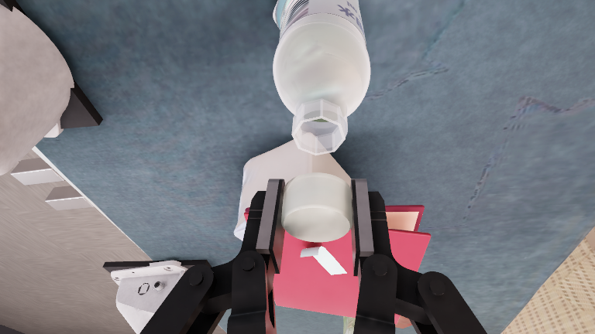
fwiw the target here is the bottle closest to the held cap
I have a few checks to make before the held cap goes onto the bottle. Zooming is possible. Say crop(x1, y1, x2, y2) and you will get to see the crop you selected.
crop(200, 60, 390, 250)
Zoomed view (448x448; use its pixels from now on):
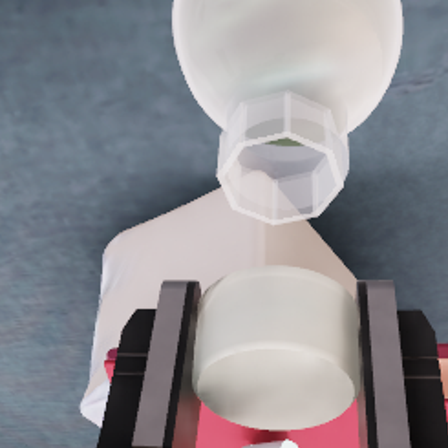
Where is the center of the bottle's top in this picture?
[280, 181]
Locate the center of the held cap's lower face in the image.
[277, 316]
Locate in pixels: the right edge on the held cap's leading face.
[358, 319]
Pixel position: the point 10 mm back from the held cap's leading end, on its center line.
[276, 360]
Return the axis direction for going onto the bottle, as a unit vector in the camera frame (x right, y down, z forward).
[0.05, -0.74, 0.67]
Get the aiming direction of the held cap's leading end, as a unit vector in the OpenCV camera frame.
[0.06, -0.76, 0.65]
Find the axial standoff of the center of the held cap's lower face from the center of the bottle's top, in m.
0.0258
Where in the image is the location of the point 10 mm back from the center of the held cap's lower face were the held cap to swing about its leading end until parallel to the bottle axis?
[276, 359]
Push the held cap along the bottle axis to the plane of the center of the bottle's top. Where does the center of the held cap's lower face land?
[278, 222]
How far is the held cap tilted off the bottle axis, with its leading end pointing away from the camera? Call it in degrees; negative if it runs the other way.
-2
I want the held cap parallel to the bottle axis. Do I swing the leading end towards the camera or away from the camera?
Away
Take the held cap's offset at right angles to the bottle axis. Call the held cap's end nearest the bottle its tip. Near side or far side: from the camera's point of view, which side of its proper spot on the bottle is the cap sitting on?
Far side
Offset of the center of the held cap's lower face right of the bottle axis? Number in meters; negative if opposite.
-0.0003
